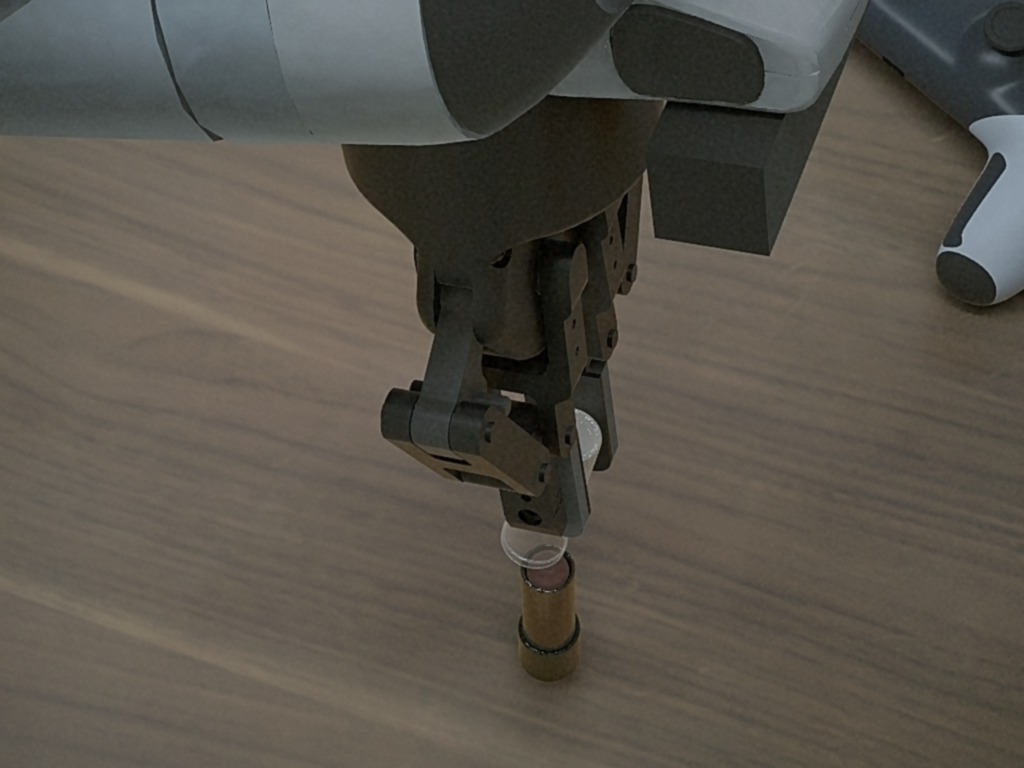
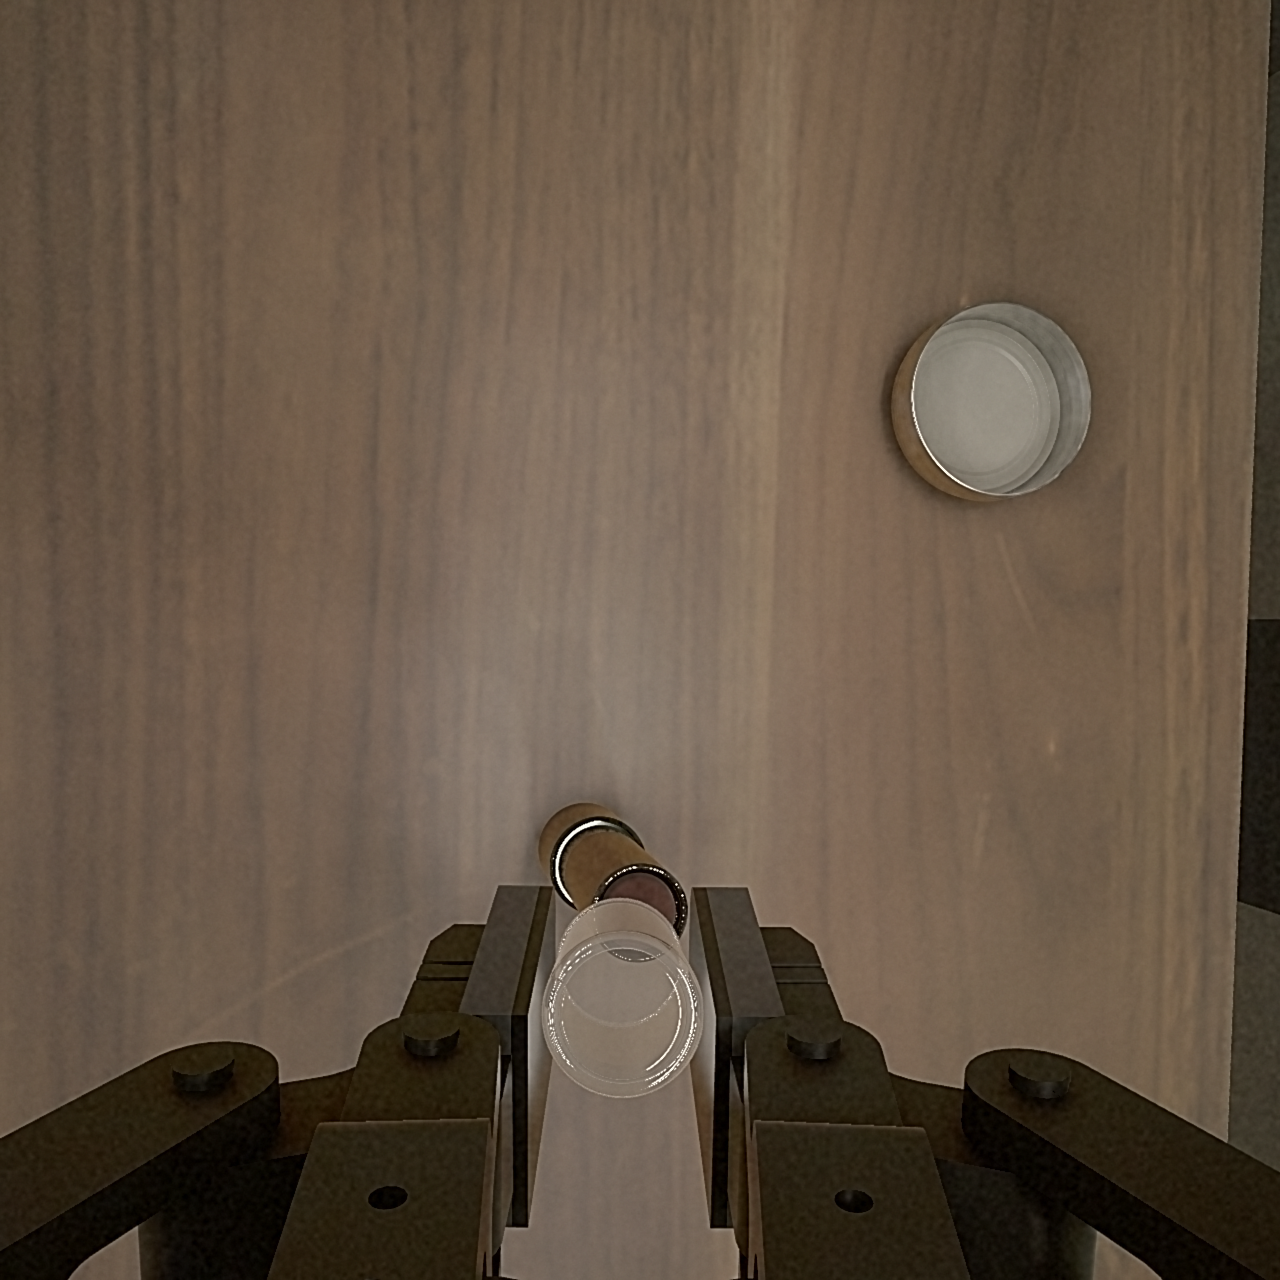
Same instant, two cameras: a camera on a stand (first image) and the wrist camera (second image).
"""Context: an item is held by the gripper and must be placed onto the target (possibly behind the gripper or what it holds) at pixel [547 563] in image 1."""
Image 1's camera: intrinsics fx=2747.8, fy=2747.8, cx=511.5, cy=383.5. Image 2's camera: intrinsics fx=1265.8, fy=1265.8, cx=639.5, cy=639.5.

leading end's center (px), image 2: [619, 960]
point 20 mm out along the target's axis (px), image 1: [547, 530]
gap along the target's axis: 2 mm
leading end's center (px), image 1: [533, 541]
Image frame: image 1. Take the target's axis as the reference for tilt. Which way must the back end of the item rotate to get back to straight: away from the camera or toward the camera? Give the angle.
Toward the camera, 6°
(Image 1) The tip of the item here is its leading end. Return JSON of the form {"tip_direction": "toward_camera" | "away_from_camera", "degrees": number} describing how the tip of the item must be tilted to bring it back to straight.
{"tip_direction": "away_from_camera", "degrees": 6}
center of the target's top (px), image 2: [644, 917]
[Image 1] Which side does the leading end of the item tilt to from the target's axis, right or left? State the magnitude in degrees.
11° left
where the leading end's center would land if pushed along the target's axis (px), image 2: [617, 956]
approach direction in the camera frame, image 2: [-0.19, -0.01, 0.98]
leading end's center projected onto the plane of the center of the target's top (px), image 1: [533, 544]
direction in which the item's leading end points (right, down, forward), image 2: [-0.02, 0.14, 0.99]
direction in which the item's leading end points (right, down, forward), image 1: [-0.18, 0.58, 0.80]
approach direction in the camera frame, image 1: [0.02, 0.49, 0.87]
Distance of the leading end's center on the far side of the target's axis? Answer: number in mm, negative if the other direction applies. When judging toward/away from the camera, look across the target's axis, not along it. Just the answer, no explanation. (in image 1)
6
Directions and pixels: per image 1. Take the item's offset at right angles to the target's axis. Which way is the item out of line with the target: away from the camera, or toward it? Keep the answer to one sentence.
It is out of line away from the camera.
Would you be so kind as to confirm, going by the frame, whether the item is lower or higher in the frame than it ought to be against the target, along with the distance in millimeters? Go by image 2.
Lower, 6 mm
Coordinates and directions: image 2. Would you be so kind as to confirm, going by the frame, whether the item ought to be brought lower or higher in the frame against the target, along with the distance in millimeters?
Higher, 6 mm
